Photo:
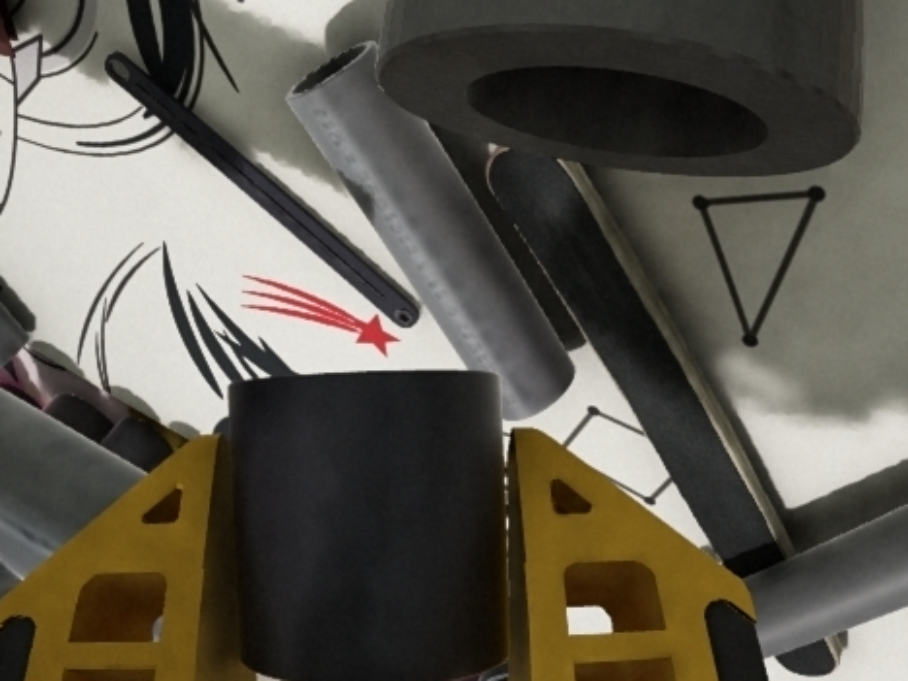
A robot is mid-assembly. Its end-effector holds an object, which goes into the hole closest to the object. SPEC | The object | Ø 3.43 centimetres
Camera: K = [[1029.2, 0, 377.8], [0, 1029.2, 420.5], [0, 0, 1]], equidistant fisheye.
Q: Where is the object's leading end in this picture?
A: [364, 378]

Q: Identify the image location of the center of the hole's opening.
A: [616, 116]

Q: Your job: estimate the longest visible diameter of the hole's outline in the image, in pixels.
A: 305 px

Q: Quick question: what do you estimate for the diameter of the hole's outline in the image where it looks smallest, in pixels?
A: 82 px

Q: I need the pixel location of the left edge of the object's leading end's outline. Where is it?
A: [230, 384]

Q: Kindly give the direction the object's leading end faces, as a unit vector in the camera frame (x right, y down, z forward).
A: [-0.04, -1.00, 0.01]

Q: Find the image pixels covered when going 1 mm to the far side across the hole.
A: 2.2

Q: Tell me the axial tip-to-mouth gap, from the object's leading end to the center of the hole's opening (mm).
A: 37.0 mm

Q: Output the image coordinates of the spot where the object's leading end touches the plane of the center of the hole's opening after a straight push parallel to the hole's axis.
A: [406, 93]

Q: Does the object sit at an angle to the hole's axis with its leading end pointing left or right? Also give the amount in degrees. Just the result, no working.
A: left, 11°

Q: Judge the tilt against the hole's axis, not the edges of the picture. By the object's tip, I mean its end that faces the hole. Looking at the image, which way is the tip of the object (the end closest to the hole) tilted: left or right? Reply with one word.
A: left

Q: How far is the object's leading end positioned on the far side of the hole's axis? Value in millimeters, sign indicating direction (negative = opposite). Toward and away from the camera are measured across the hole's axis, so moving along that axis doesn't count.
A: 3.2

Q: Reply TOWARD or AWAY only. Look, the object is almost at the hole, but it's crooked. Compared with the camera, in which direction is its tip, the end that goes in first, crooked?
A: AWAY
